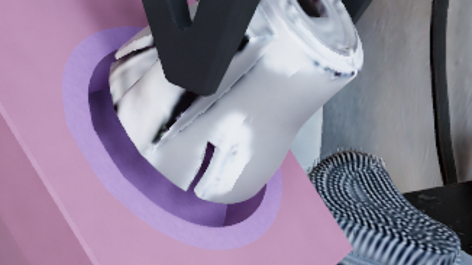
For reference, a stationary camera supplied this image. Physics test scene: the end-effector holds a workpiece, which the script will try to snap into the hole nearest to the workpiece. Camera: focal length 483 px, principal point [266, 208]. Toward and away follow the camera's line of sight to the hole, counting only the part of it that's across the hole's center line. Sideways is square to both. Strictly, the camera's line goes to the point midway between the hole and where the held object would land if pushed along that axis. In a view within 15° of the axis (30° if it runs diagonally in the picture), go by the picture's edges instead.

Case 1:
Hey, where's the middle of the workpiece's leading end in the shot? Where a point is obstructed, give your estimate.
[198, 117]

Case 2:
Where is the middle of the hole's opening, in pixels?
[190, 131]

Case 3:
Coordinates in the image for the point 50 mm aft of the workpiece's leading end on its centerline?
[301, 20]

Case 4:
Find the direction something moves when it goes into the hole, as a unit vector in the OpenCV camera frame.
[-0.64, 0.43, 0.64]

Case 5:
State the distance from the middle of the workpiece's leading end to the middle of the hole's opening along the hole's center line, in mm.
2 mm

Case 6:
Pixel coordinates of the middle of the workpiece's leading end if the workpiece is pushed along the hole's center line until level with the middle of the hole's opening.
[196, 120]

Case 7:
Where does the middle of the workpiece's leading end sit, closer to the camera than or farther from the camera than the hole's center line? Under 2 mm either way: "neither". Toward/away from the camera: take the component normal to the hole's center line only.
farther

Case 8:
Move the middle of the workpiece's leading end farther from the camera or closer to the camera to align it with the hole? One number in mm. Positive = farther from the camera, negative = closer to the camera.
-6

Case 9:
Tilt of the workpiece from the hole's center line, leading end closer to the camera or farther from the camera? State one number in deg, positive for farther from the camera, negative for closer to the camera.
-1

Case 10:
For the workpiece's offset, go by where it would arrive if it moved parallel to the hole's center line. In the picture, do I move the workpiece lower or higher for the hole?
Move it lower in the picture.

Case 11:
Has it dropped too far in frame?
No
